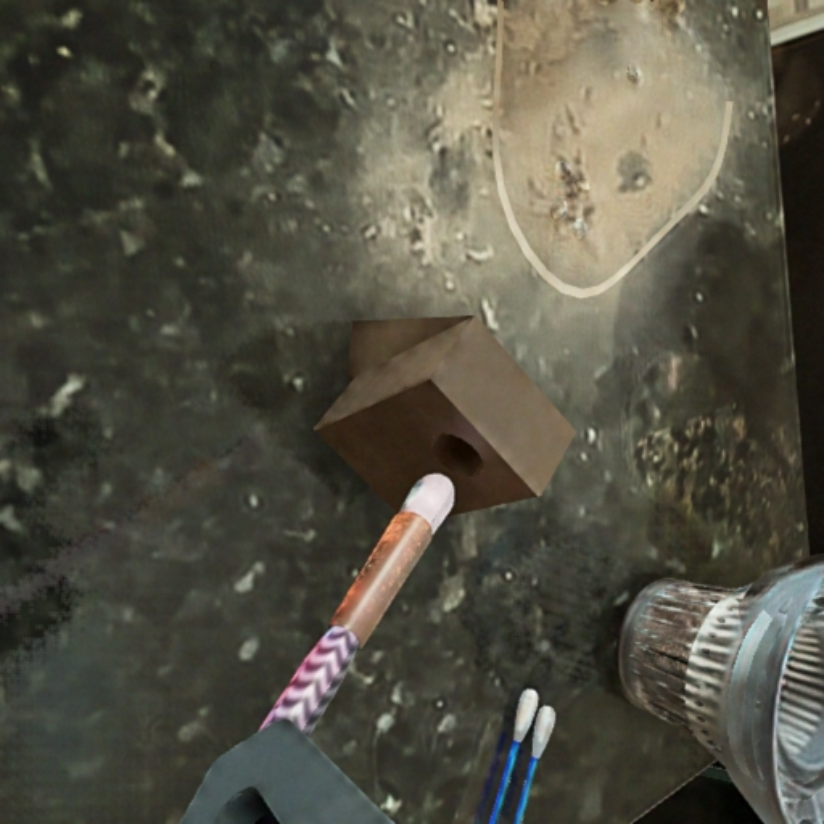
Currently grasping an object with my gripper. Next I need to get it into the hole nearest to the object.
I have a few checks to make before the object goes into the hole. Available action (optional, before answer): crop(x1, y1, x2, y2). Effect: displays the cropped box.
crop(330, 380, 570, 620)
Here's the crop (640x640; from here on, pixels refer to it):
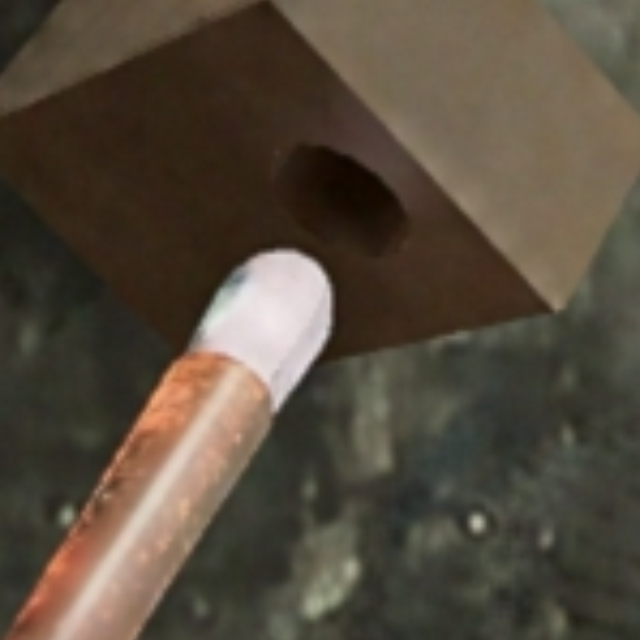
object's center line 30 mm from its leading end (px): [144, 519]
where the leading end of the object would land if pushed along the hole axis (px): [328, 227]
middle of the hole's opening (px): [338, 201]
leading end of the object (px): [302, 267]
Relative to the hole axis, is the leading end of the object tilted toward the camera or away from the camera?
away
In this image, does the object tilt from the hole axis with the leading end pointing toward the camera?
no
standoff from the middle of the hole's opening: 4.8 mm
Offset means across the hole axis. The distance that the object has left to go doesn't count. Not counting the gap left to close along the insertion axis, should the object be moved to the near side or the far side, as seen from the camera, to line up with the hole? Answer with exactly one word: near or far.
near
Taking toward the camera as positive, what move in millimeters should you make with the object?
4.2 mm
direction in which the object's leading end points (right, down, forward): [0.42, -0.58, 0.70]
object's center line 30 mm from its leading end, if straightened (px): [119, 546]
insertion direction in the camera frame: [0.49, -0.67, 0.55]
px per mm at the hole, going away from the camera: 6.4
